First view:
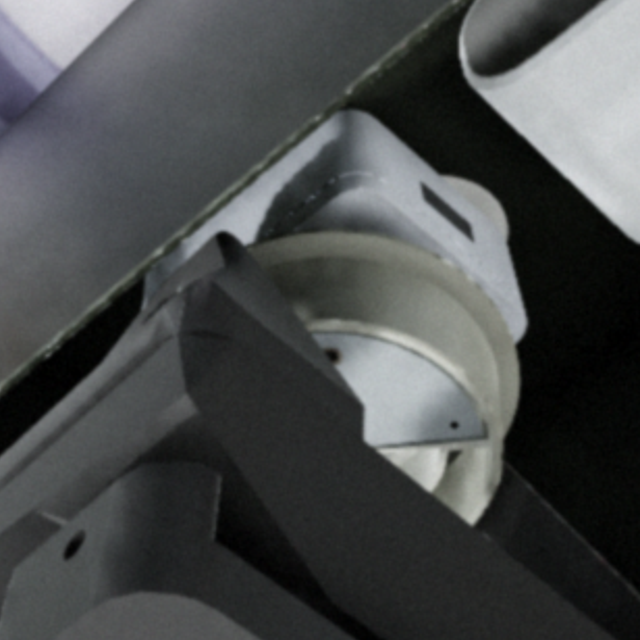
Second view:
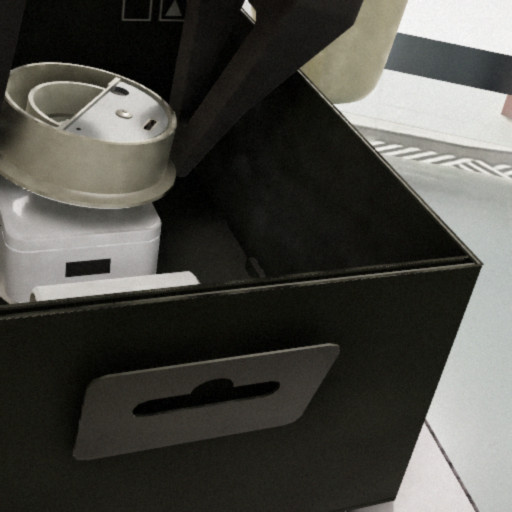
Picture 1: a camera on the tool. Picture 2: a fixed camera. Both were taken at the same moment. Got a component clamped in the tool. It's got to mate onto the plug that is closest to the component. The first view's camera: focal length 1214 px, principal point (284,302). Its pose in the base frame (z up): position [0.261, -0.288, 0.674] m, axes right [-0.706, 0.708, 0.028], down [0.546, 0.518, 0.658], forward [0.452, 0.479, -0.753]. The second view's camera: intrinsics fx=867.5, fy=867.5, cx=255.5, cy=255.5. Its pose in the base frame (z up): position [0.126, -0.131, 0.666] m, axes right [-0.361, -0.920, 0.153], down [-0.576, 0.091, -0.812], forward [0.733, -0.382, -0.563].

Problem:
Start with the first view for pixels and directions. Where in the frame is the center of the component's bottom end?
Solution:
(336,378)

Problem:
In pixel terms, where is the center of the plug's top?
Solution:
(331,348)

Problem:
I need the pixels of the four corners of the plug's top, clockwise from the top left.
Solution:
(121,368), (360,173), (544,328), (307,487)

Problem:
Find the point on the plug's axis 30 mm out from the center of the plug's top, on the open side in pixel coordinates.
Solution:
(342,487)

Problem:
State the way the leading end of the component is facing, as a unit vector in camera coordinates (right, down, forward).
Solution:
[0.07, -0.57, 0.82]

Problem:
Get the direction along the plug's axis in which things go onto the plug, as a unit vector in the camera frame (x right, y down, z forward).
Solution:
[-0.03, -0.66, 0.75]

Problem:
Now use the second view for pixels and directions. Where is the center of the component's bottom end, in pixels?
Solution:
(79,158)

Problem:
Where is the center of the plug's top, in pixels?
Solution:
(70,184)

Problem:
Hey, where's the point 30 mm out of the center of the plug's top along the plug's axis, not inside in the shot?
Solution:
(73,93)

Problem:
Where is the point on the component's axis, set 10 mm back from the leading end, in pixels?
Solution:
(85,128)

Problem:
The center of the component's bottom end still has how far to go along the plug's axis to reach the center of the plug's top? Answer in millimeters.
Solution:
10.0 mm

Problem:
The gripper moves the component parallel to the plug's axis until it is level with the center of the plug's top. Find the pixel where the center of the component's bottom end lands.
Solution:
(77,187)

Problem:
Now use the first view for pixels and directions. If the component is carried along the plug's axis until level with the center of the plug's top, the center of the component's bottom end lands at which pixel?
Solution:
(332,335)

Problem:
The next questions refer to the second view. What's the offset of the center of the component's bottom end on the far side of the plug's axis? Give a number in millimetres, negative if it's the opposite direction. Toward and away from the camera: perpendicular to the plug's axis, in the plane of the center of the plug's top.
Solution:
-1.7

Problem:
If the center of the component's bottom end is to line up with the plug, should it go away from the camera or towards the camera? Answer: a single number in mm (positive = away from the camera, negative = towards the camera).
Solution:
1.7

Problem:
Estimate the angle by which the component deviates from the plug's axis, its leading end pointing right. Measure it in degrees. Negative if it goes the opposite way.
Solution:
-8

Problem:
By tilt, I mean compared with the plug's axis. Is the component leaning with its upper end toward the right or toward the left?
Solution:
Its upper end is leaning toward the right.

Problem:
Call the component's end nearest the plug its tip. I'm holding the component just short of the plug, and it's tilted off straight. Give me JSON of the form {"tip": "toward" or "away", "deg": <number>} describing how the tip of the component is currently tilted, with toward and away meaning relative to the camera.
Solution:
{"tip": "toward", "deg": 2}

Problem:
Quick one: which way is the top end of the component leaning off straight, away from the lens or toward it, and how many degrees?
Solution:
Away from the lens, 2°
